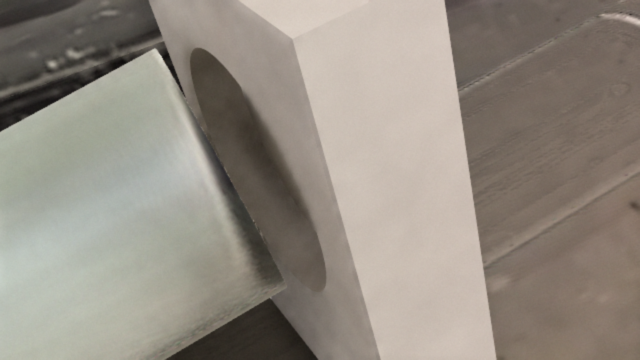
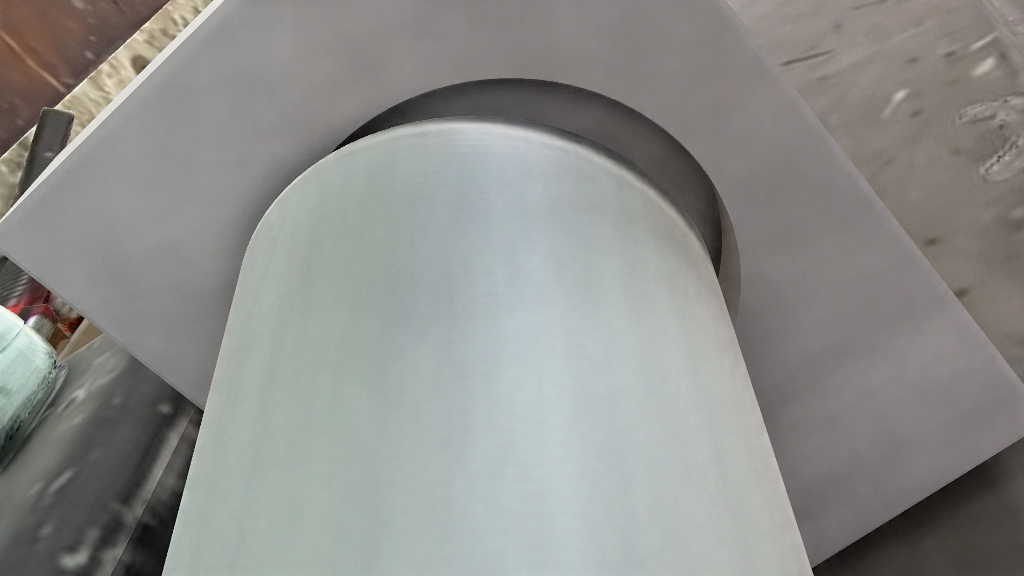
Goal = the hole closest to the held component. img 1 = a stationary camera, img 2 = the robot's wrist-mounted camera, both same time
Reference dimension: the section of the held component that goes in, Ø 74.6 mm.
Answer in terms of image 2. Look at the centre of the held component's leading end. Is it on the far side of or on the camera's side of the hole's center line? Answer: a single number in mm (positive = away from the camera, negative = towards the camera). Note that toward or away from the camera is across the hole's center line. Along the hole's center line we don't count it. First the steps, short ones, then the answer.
Image 2: leading end at [479, 323], hole at [511, 302]
Image 1: leading end at [223, 168], hole at [254, 172]
Let g be the gap along the axis, d the offset away from image 2's camera, and s the offset to the right in image 2
s ≈ -5.2 mm
In image 2 it looks 2.9 mm out along the axis: 0.49 g + 0.87 d + 0.03 s = 2.9
In image 1 it looks 6.9 mm out along the axis: 0.98 g + 0.2 d - 0.05 s = 6.9
Solving: g = 6.8 mm, d = -0.3 mm
So: -0.3
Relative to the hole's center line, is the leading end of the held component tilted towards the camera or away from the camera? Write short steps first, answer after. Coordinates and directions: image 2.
If it were straight, the held component would be seen about 31° from end-on
It's seen about 39° from end-on
Its rear end leans 39 - 31 = 8° away from the camera, so its leading end points towards the camera
So: towards
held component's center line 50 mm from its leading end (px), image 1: [60, 259]
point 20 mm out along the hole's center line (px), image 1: [190, 206]
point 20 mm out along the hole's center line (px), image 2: [516, 370]
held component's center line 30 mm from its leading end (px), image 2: [483, 465]
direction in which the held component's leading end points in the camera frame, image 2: [-0.04, -0.61, 0.79]
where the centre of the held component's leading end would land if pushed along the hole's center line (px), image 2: [478, 302]
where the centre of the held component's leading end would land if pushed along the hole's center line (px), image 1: [245, 156]
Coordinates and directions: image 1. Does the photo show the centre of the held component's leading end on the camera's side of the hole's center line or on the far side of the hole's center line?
far side
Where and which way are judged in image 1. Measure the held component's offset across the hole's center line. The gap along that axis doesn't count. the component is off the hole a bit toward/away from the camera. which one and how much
away, 1.0 mm
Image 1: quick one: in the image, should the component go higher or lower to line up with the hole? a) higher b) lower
b
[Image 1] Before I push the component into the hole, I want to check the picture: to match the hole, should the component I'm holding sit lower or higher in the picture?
lower
